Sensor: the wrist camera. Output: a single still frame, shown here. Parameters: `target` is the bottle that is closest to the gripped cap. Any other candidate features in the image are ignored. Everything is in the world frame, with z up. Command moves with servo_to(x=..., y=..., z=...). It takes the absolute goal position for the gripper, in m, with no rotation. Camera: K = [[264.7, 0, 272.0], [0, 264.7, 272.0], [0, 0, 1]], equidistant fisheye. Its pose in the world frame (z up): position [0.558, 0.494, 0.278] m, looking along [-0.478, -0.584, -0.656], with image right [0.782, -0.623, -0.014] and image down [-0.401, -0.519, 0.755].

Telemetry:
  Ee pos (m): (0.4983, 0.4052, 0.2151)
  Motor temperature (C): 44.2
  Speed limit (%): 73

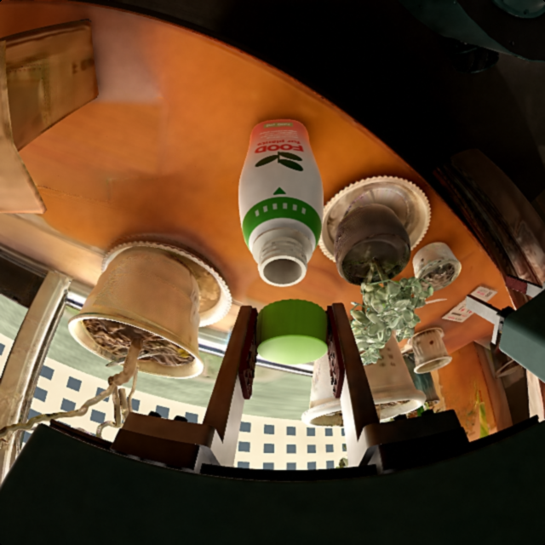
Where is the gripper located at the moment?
(0.4983, 0.4052, 0.2151)
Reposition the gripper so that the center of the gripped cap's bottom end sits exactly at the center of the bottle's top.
servo_to(x=0.4941, y=0.4061, z=0.1852)
